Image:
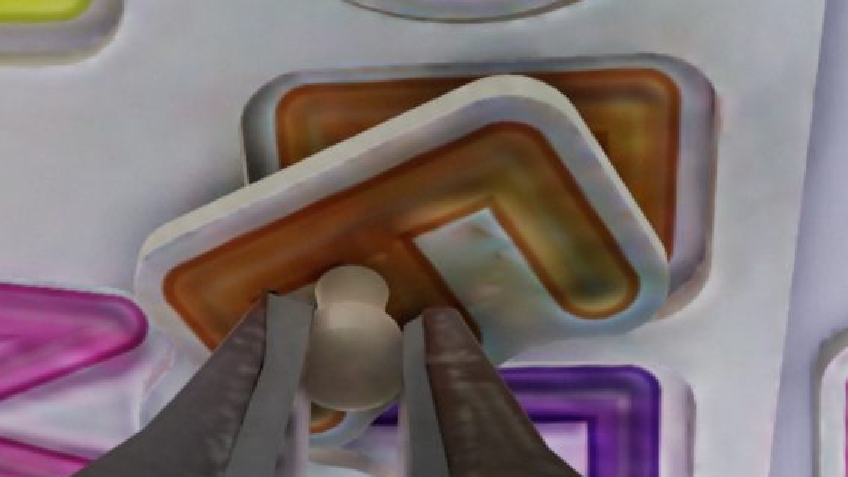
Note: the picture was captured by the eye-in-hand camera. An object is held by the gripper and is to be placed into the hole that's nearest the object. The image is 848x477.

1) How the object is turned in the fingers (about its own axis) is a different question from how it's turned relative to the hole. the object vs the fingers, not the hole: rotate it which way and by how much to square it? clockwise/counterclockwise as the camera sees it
clockwise, 34.1°
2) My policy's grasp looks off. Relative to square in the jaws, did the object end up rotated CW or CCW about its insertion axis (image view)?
CCW
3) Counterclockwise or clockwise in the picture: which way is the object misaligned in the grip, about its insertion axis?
counterclockwise
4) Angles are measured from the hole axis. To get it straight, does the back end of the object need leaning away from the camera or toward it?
Toward the camera
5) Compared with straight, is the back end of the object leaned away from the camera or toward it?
Away from the camera
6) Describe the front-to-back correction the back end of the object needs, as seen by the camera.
Leaning toward the camera
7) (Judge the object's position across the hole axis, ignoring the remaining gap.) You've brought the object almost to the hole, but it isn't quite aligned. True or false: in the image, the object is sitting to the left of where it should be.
True
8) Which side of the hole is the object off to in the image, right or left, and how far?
Left, 7.7 mm
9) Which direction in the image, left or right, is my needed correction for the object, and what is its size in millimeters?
Right, 7.7 mm
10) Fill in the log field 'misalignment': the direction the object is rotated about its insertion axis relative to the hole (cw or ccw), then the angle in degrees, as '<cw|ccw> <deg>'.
ccw 26.8
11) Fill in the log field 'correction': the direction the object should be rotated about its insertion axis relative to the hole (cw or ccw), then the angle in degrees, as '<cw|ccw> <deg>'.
cw 26.8
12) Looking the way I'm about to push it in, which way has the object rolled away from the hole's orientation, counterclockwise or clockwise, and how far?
Counterclockwise, 26.8°.
